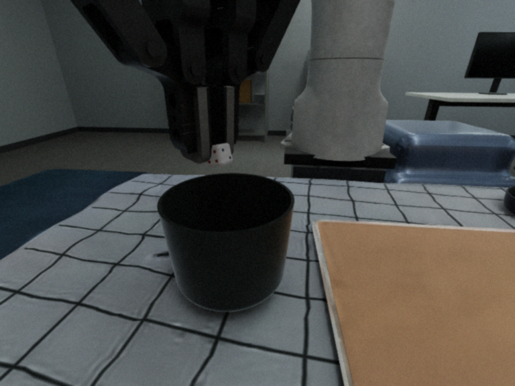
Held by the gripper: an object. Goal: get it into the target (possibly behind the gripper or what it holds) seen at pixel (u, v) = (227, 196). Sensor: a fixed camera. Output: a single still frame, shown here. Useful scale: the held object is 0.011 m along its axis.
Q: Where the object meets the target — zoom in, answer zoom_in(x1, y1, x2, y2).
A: zoom_in(80, 50, 350, 320)
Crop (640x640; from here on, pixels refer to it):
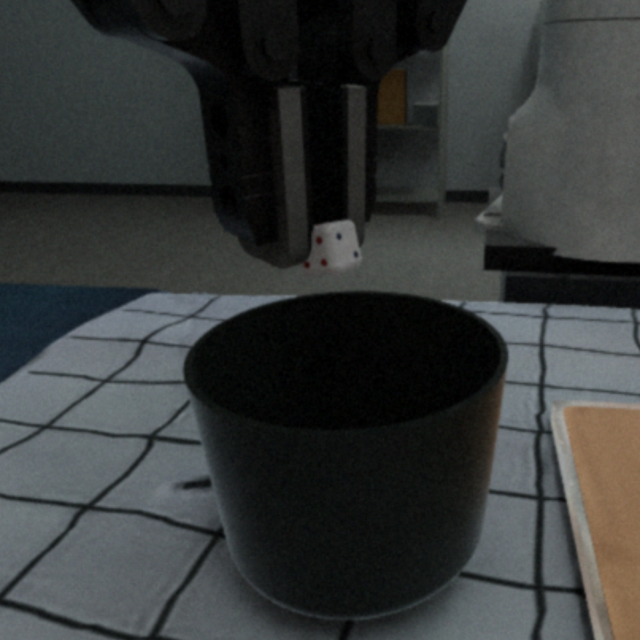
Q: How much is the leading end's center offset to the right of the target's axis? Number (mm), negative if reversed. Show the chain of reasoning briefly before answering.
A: Leading end at [333, 272], target at [350, 346]
Gap along the axis ≈ 17.6 mm
Pushed straight in, it lands at [337, 341]
Its miss has a component of 12.5 px to the left
Scale that way ≈ 4.17 px/mm
Offset = 12.5 / 4.17 = 3.0 mm
Answer: -3.0
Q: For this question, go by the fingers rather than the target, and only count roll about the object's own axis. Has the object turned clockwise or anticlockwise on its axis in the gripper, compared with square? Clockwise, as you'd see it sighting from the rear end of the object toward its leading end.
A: anticlockwise
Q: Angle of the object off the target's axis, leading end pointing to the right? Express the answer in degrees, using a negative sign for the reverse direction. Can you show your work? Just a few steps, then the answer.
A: Leading end at [333, 272]
10 mm back along its center line: [324, 229]
If it were straight, that would be at [330, 230]
The difference has a component of 6.9 px to the left
At about 4.47 px/mm, that's 6.9 / 4.47 = 1.5 mm
Its rear end leans asin(1.5 / 10) = 9° that way, so its leading end points to the right
Answer: +9
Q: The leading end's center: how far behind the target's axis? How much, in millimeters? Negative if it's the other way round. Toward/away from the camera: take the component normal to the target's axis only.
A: +3.2
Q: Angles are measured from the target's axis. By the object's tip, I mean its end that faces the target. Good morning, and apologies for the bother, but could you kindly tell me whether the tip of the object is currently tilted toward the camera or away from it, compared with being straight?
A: Toward
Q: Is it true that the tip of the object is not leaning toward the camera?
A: No
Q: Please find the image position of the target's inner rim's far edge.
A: [346, 293]
